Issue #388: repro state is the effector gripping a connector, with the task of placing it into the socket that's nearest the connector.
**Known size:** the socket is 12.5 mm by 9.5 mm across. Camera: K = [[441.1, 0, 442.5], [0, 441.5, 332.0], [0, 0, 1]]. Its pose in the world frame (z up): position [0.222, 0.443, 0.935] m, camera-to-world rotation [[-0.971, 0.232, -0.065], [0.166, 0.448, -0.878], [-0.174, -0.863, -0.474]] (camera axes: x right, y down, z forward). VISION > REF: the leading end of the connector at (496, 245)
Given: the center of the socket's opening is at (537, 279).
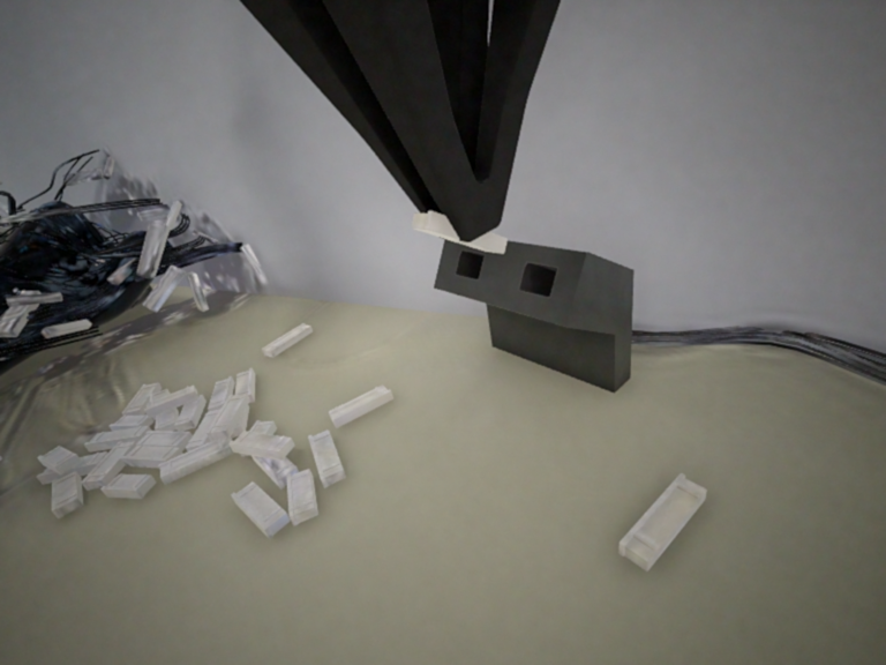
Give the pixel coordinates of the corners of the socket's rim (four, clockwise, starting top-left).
(526, 262), (557, 268), (549, 297), (519, 290)
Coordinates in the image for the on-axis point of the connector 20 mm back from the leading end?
(450, 229)
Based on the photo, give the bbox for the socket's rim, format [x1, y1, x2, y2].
[519, 262, 557, 297]
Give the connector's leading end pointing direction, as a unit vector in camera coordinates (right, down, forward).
[0.72, 0.08, 0.69]
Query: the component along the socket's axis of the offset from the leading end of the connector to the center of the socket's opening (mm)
16.4
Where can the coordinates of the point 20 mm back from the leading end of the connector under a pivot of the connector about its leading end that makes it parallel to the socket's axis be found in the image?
(450, 230)
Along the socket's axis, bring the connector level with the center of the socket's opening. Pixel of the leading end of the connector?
(527, 255)
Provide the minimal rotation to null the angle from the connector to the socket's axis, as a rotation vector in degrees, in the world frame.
[0, 0, 0]
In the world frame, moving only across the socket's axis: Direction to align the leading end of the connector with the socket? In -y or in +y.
+y
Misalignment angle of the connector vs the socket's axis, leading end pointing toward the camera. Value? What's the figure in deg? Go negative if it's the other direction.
0
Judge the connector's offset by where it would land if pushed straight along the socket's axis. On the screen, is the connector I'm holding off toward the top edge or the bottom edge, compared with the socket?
top
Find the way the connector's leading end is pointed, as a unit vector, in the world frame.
[-0.72, -0.45, -0.52]
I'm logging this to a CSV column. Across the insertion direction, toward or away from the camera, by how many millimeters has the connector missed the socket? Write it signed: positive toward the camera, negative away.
-6.8
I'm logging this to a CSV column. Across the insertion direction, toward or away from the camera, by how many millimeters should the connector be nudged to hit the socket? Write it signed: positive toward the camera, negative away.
6.8
